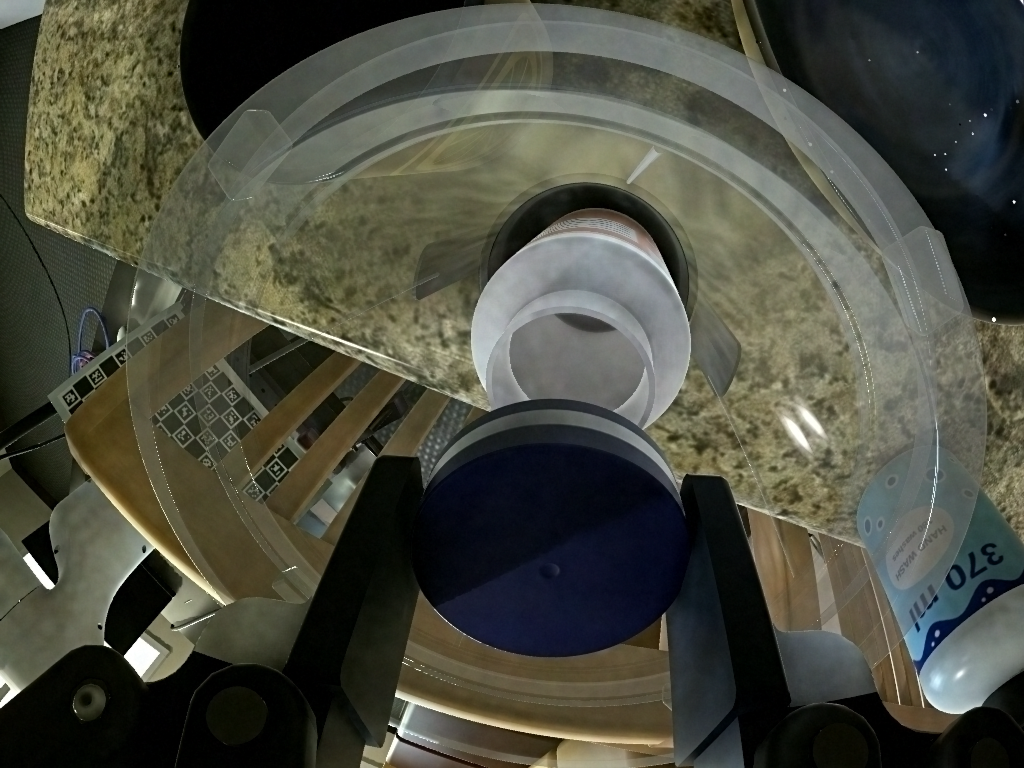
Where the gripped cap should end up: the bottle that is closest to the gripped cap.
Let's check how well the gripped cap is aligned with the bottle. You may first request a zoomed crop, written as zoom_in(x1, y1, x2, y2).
zoom_in(380, 160, 810, 590)
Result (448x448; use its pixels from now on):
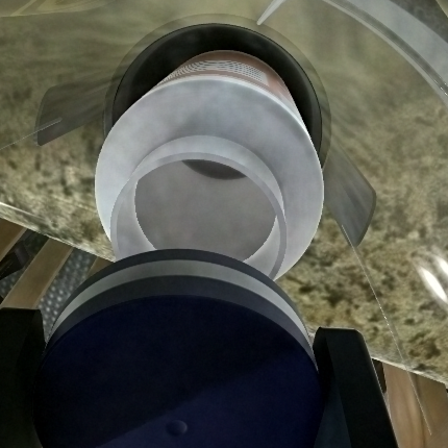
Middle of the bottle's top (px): [197, 239]
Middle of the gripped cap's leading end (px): [178, 370]
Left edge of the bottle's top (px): [109, 219]
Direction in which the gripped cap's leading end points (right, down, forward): [0.09, -0.33, 0.94]
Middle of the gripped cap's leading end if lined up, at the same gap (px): [179, 306]
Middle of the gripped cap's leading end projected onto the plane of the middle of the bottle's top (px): [195, 295]
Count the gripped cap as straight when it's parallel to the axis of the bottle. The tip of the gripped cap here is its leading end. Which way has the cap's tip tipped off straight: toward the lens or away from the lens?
Away from the lens, by 7°.
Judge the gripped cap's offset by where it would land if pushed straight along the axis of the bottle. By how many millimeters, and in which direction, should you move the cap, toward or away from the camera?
11.6 mm toward the camera
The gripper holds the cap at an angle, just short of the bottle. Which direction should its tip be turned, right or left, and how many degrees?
Right, 6 degrees
